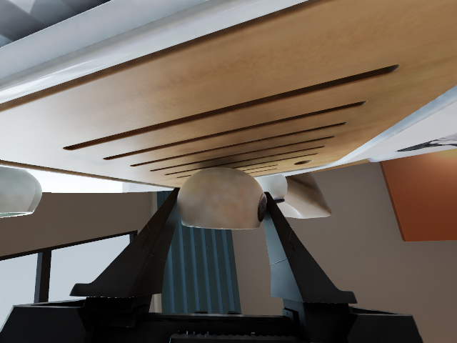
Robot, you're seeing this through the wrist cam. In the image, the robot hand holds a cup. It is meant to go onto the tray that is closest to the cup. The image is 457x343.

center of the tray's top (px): (234, 159)
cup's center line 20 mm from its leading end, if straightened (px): (226, 198)
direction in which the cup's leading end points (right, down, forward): [0.04, -0.98, 0.22]
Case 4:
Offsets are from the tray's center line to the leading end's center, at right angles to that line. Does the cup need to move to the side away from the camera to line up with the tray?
No
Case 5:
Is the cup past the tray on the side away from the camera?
Yes
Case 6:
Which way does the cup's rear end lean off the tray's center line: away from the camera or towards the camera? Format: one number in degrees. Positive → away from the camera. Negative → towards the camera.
-1
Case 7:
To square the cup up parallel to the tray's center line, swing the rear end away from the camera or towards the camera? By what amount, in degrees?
1° away
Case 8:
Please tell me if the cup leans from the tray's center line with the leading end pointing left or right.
right
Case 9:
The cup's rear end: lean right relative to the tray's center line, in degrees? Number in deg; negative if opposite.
-9
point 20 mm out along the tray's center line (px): (238, 186)
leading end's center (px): (223, 172)
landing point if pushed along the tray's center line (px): (222, 165)
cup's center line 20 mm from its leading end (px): (221, 198)
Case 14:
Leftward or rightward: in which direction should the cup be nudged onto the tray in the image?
Rightward
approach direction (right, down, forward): [-0.12, -0.97, 0.20]
